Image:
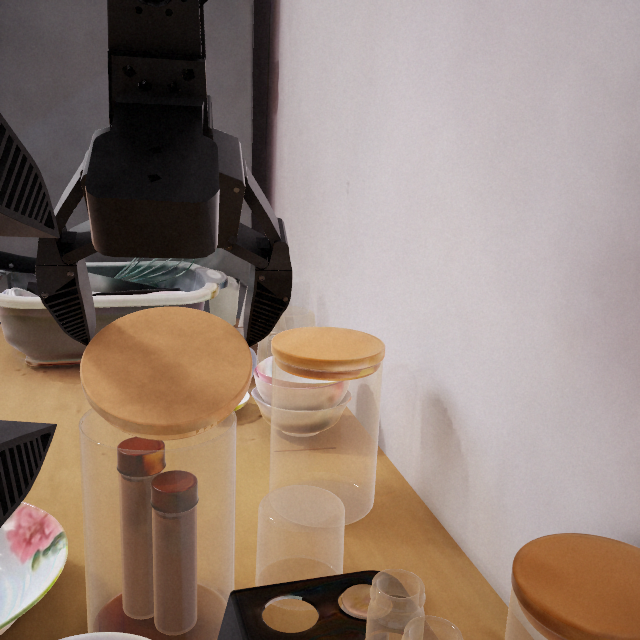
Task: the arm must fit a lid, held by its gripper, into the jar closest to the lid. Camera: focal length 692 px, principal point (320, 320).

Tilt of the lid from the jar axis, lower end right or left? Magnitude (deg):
Right, 1.8°

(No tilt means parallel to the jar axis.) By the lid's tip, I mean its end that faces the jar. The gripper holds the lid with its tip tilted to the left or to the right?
The tip is tilted to the right.

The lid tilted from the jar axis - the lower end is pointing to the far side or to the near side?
Far side

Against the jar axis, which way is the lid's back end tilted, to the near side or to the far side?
Near side

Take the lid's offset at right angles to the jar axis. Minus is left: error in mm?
6 mm

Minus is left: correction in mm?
-6 mm

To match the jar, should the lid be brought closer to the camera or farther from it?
Farther

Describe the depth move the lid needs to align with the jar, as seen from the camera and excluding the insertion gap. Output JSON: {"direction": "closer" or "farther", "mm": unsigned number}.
{"direction": "farther", "mm": 10}

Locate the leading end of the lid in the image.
(169, 383)

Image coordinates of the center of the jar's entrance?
(159, 418)

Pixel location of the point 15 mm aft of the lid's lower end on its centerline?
(168, 366)

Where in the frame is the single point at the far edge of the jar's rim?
(159, 392)

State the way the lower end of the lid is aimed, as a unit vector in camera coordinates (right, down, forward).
[-0.10, 0.75, 0.65]

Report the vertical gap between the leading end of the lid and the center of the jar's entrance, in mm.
27 mm

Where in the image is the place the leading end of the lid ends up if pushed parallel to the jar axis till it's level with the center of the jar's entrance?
(169, 423)

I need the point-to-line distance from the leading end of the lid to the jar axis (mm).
12 mm
